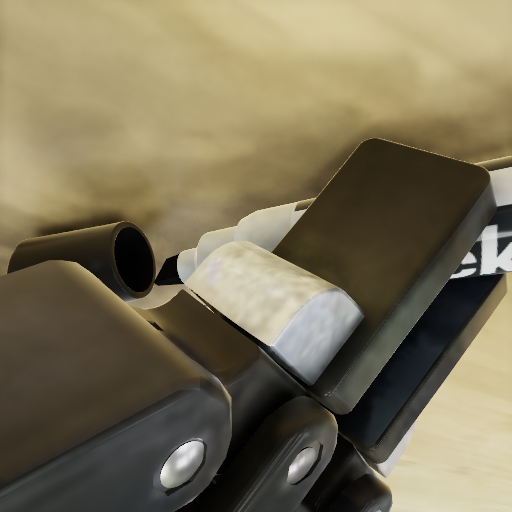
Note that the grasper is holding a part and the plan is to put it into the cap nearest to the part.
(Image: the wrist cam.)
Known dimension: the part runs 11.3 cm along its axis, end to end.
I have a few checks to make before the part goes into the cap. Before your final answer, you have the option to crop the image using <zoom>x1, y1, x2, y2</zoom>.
<zoom>80, 180, 250, 350</zoom>
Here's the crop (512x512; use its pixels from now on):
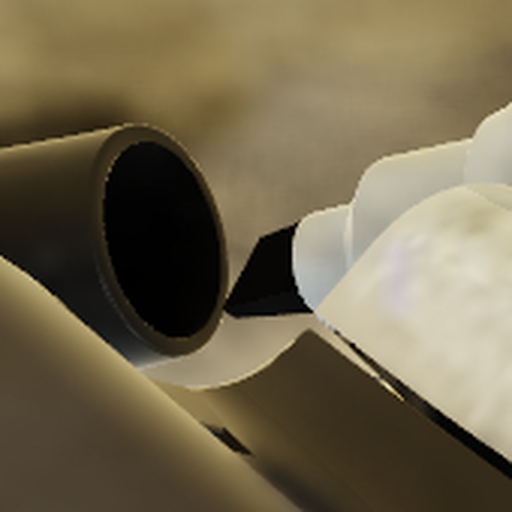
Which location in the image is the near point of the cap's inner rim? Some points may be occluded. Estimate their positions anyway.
x=107, y=250
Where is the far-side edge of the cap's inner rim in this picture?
x=216, y=229
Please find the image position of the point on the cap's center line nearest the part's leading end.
x=201, y=230
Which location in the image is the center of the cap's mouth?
x=165, y=239
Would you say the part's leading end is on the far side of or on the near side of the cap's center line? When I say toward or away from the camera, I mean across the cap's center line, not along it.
far side
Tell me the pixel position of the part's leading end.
x=230, y=293
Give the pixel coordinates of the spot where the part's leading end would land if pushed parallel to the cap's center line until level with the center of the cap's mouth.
x=194, y=301
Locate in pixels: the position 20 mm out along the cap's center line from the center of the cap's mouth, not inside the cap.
x=441, y=172
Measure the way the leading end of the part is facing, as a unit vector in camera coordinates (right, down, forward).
[-0.91, 0.15, 0.40]
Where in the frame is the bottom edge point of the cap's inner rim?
x=188, y=337
